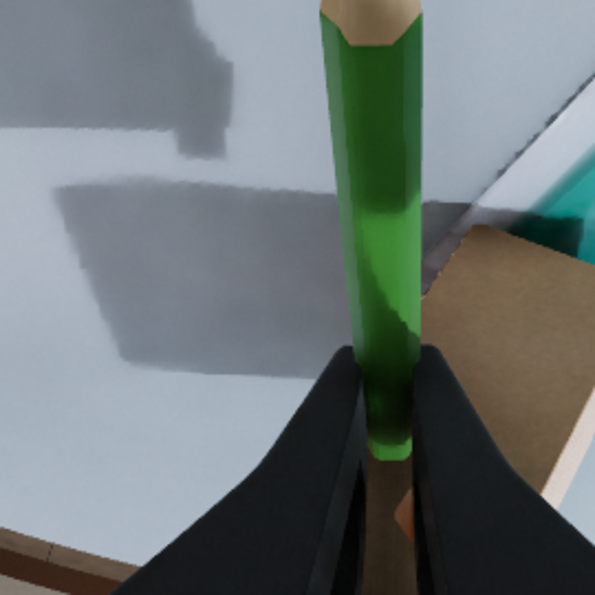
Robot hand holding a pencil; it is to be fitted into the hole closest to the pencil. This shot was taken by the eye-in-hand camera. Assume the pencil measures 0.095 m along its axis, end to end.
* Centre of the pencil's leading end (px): [391, 439]
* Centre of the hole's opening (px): [432, 514]
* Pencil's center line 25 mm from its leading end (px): [387, 353]
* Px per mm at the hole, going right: 6.8
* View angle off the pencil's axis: 25°
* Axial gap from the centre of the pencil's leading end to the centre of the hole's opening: 9.1 mm
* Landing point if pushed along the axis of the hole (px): [392, 466]
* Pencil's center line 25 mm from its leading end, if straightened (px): [387, 342]
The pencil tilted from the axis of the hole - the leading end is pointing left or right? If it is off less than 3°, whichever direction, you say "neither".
neither
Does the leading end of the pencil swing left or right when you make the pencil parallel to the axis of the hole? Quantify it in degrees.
0°
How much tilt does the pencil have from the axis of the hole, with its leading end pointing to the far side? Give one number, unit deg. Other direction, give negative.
4
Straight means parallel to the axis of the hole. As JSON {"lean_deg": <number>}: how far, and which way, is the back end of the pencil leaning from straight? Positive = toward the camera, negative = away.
{"lean_deg": 4}
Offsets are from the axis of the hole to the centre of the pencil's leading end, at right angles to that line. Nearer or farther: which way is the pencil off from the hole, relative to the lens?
Farther
